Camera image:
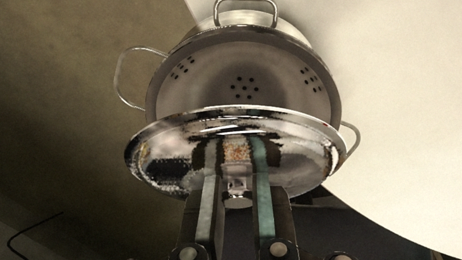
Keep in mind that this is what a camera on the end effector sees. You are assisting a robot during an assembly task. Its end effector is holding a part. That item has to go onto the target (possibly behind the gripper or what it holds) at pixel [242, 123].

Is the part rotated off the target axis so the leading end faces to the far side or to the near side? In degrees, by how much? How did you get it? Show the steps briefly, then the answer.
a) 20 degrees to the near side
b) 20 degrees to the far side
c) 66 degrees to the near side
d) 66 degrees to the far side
Leading end at (236, 163)
10 mm back along its center line: (236, 184)
If it were straight, that would be at (235, 180)
The difference has a component of 5.5 px to the far side
At about 1.55 px/mm, that's 5.5 / 1.55 = 3.5 mm
Its back end leans asin(3.5 / 10) = 20° that way, so its leading end points to the near side
Answer: a
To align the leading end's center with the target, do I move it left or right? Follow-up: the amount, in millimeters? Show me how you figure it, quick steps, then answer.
Leading end at (236, 163), target at (242, 123)
Gap along the axis ≈ 28.7 mm
Pushed straight on, it lands at (238, 124)
Its miss has a component of 4.0 px left
Scale that way ≈ 1.94 px/mm
Offset = 4.0 / 1.94 = 2.1 mm
Answer: Right, 2.1 mm
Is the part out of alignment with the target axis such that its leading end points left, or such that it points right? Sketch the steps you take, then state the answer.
Leading end at (236, 163)
10 mm back along its center line: (236, 184)
If it were straight, that would be at (235, 180)
The difference has a component of 1.6 px right
At about 2.3 px/mm, that's 1.6 / 2.3 = 0.7 mm
Its back end leans asin(0.7 / 10) = 4° that way, so its leading end points left
Answer: Left
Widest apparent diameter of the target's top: 198 px
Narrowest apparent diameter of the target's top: 157 px
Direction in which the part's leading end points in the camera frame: [-0.03, -0.87, 0.49]
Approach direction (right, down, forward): [0.03, -0.63, 0.77]
